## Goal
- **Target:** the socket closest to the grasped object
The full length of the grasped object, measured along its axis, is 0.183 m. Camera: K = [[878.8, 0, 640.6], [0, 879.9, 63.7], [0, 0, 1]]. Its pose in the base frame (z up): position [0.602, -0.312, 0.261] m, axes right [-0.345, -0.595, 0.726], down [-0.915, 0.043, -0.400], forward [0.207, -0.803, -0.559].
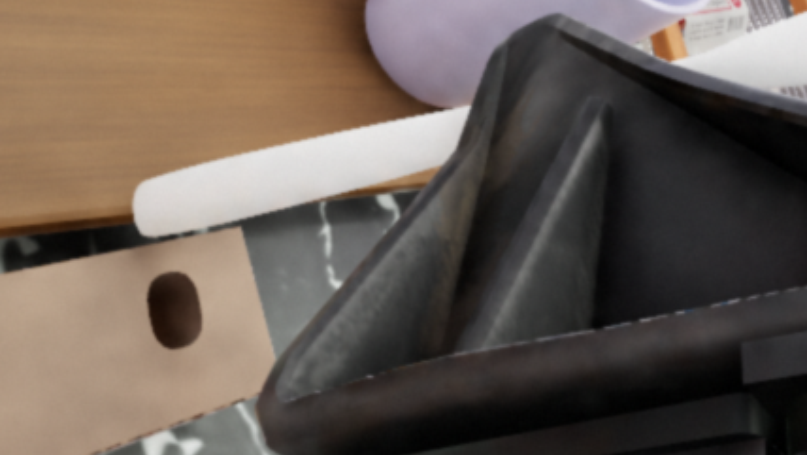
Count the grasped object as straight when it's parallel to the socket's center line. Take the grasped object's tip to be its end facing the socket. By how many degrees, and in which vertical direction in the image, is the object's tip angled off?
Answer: 4.5° up

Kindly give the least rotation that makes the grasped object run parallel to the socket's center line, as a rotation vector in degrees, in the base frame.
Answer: [-10, 11, 0]

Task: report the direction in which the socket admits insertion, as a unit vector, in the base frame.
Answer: [0.00, 0.00, -1.00]

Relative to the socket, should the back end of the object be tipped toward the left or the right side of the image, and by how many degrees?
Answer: Toward the left side, 13.6 degrees

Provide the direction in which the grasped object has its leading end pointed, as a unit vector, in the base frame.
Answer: [0.19, 0.16, -0.97]

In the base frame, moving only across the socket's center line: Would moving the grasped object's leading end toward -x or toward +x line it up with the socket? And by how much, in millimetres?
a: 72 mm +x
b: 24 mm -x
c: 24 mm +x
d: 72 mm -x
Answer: b

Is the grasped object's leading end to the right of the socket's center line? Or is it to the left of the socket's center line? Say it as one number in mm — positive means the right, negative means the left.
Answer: -15

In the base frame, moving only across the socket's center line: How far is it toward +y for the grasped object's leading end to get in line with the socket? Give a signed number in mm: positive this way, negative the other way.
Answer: -3

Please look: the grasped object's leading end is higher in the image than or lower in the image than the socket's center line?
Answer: higher

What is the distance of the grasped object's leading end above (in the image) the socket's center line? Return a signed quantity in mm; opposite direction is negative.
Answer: +19

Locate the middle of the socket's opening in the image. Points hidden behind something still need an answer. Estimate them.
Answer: [175, 309]

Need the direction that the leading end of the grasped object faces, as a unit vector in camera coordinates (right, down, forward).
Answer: [-0.87, 0.22, 0.45]

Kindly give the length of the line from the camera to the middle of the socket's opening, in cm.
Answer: 23.7 cm

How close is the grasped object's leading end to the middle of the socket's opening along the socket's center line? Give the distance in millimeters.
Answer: 2 mm

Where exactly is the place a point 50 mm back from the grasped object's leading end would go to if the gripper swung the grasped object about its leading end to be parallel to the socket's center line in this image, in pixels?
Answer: [239, 135]

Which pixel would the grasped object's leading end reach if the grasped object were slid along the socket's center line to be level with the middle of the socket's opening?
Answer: [135, 213]

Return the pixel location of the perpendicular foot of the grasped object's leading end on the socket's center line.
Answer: [178, 308]
